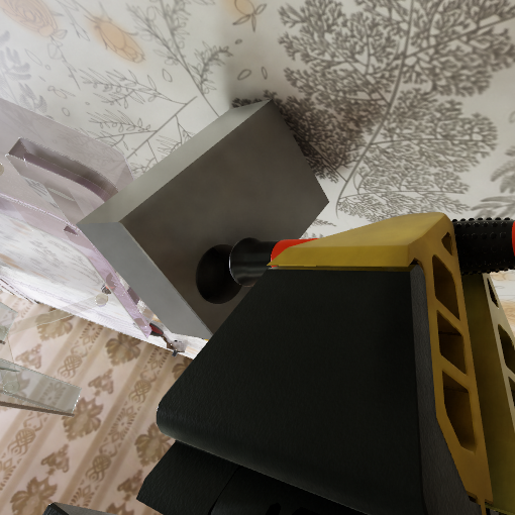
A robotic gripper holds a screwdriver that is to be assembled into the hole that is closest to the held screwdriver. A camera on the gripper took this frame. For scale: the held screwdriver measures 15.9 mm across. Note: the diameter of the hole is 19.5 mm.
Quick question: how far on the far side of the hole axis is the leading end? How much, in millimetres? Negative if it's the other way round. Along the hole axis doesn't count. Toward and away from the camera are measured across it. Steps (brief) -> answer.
Leading end at (246, 262), hole at (221, 273)
Gap along the axis ≈ 8.4 mm
Pushed straight in, it lands at (229, 261)
Its miss has a component of 6.5 px to the far side
Scale that way ≈ 2.49 px/mm
Offset = 6.5 / 2.49 = 2.6 mm
Final answer: 2.6
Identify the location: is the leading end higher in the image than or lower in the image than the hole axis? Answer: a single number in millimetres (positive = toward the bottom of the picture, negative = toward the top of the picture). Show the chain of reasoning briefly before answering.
Leading end at (246, 262), hole at (221, 273)
Gap along the axis ≈ 8.4 mm
Pushed straight in, it lands at (229, 261)
Its miss has a component of 12.5 px toward the top of the picture
Scale that way ≈ 3.04 px/mm
Offset = 12.5 / 3.04 = 4.1 mm
Final answer: -4.1
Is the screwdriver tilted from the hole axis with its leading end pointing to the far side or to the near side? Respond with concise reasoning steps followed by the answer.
If it were straight, the screwdriver would be seen about 39° from end-on
It's seen about 42° from end-on
Its tail end leans 42 - 39 = 3° to the far side, so its leading end points to the near side
Final answer: Near side
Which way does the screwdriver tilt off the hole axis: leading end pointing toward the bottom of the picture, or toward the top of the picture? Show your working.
Leading end at (246, 262)
50 mm back along its center line: (372, 253)
If it were straight, that would be at (367, 265)
The difference has a component of 12.8 px toward the top of the picture
At about 3.69 px/mm, that's 12.8 / 3.69 = 3.5 mm
Its tail end leans asin(3.5 / 50) = 4° that way, so its leading end points toward the bottom of the picture
Final answer: Down
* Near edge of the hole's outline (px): (195, 273)
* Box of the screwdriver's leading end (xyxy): [226, 238, 263, 286]
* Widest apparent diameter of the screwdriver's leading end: 49 px
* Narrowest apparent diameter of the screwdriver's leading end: 37 px
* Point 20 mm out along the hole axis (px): (262, 275)
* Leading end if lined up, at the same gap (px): (238, 274)
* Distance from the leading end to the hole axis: 4.9 mm
